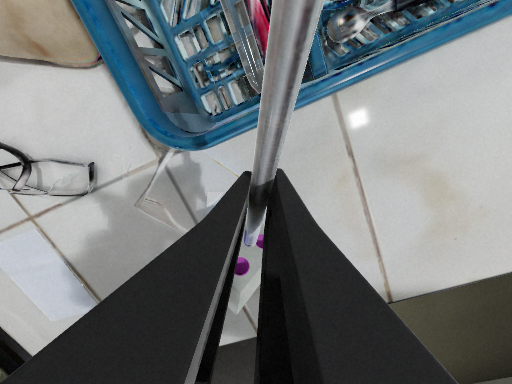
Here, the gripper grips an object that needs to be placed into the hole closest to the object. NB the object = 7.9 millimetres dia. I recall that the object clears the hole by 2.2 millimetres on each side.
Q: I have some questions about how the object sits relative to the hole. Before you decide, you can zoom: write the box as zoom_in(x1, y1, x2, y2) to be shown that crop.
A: zoom_in(210, 180, 310, 280)
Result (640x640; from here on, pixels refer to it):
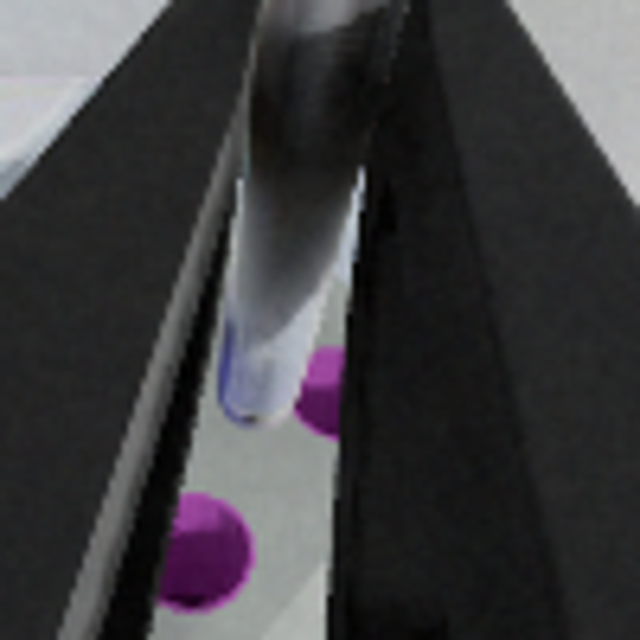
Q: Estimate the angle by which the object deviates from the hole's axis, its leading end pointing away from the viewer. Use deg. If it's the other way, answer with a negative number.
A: 12
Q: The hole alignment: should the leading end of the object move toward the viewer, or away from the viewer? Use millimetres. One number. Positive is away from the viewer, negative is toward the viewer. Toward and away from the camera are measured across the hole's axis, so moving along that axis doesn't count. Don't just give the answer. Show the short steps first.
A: Leading end at (257, 391), hole at (193, 550)
Gap along the axis ≈ 28.5 mm
Pushed straight in, it lands at (231, 534)
Its miss has a component of 22.6 px away from the viewer
Scale that way ≈ 8.74 px/mm
Offset = 22.6 / 8.74 = 2.6 mm
Answer: -2.6
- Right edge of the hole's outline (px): (250, 559)
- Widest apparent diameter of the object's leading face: 82 px
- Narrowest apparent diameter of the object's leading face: 78 px
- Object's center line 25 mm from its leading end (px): (280, 272)
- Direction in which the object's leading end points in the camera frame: [-0.10, 0.59, 0.80]
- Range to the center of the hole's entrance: 13.7 cm
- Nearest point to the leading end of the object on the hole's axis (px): (213, 409)
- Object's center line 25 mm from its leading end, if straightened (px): (288, 219)
